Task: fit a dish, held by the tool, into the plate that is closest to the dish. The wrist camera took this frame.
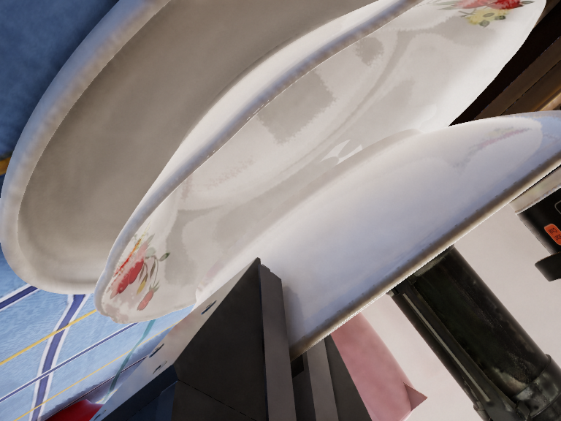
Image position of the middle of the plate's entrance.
(330, 177)
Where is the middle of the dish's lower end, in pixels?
(311, 219)
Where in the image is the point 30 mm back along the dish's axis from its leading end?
(364, 291)
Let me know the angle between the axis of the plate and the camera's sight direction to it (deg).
77 degrees
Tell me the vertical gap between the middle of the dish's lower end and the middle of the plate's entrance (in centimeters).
0.96 cm
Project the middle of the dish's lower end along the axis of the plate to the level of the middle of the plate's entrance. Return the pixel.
(295, 198)
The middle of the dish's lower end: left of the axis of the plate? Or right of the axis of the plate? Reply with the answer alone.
Left
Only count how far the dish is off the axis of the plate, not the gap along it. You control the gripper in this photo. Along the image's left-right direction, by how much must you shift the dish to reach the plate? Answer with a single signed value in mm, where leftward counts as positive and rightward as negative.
-14.3 mm
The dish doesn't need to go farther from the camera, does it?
Yes, it does.
